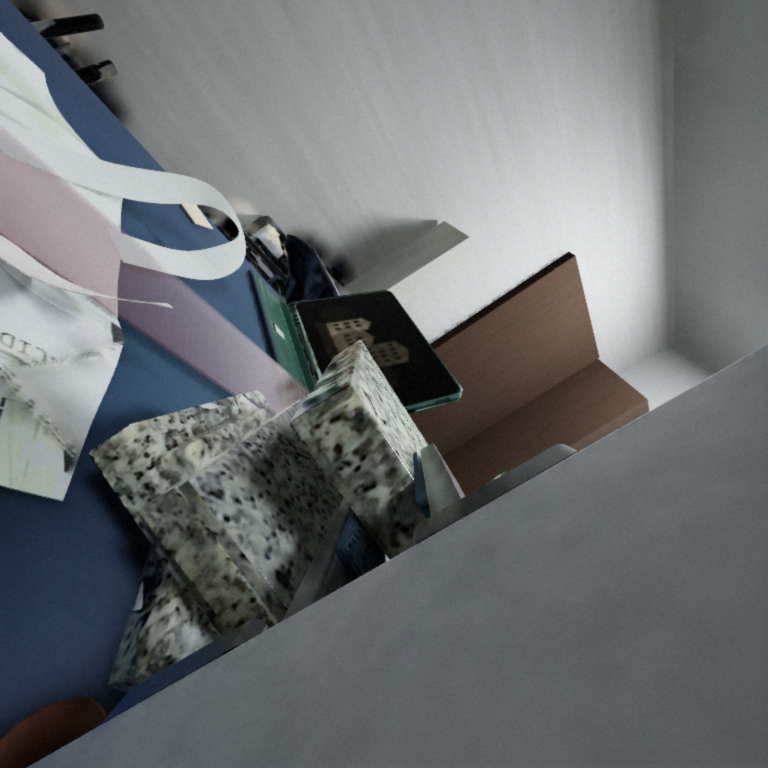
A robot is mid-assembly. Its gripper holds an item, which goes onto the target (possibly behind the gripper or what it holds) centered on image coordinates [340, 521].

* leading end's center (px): (384, 473)
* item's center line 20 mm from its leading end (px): (419, 452)
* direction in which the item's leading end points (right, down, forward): [-0.85, 0.53, 0.07]
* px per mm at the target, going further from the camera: 0.8
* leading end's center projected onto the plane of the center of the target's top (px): (336, 503)
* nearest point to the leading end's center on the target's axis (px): (390, 490)
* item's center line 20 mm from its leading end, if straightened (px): (418, 451)
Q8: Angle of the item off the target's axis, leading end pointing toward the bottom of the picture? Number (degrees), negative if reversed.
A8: -1
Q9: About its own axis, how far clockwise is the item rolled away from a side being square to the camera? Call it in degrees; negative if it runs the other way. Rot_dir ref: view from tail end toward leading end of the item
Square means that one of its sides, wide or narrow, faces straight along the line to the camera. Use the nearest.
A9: -23
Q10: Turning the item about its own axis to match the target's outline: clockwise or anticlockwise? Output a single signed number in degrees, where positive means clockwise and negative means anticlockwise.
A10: 6
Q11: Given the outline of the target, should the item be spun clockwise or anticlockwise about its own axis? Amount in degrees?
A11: clockwise, 6 degrees
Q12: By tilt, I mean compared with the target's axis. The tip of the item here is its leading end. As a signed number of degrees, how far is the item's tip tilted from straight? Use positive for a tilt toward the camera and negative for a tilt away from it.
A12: +4°
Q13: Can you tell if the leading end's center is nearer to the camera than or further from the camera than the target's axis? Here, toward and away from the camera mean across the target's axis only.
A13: further
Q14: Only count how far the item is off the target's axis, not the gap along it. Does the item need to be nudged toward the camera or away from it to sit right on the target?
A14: Toward it
